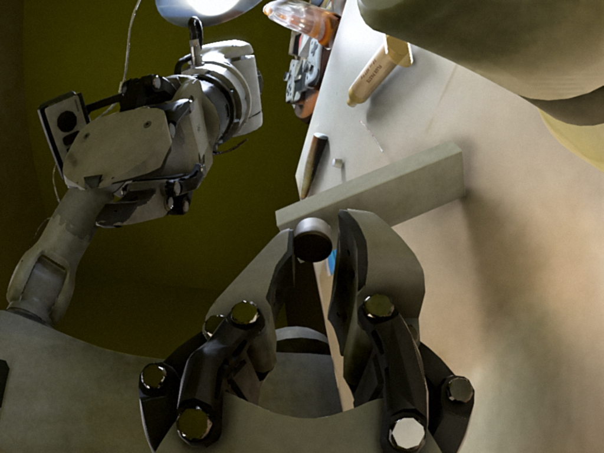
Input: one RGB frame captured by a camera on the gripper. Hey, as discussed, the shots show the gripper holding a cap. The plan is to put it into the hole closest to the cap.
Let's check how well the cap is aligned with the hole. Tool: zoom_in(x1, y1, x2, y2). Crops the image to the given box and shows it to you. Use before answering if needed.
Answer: zoom_in(250, 170, 350, 270)
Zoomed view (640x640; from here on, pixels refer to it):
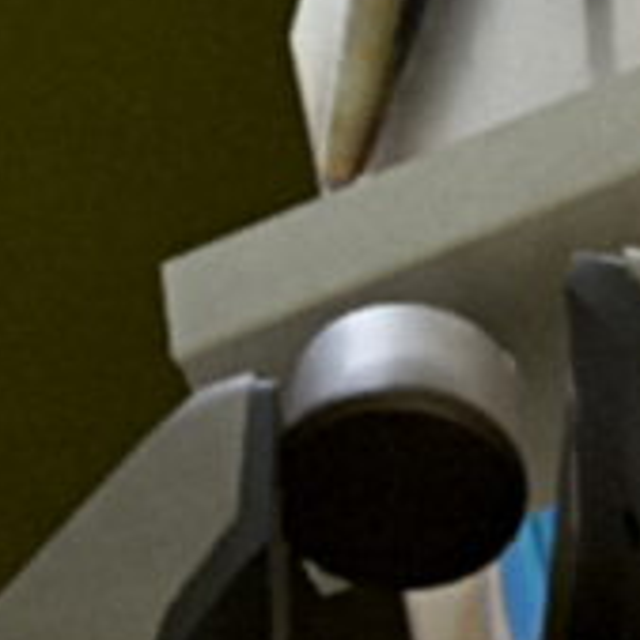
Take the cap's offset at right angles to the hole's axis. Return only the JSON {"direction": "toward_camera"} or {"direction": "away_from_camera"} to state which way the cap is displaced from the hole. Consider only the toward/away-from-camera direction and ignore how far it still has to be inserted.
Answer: {"direction": "toward_camera"}
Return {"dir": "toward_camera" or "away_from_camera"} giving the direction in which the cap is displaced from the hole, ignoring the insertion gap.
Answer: {"dir": "toward_camera"}
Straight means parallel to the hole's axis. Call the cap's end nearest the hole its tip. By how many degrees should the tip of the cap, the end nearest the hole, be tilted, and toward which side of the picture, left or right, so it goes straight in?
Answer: 11° to the left
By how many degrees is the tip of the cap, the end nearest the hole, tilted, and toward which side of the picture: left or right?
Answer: 11° to the right
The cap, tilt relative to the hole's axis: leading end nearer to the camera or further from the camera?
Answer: Further
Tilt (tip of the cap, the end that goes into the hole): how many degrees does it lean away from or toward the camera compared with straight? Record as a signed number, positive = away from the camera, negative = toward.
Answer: 4°
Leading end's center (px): x=404, y=394
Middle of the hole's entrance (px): x=416, y=410
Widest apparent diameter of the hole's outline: 220 px
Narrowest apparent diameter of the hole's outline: 162 px
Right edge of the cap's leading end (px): x=515, y=379
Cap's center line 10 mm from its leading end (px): x=397, y=493
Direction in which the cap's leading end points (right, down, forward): [0.07, -0.61, 0.79]
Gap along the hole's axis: 8.4 mm
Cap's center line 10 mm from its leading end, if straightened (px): x=430, y=495
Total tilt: 12°
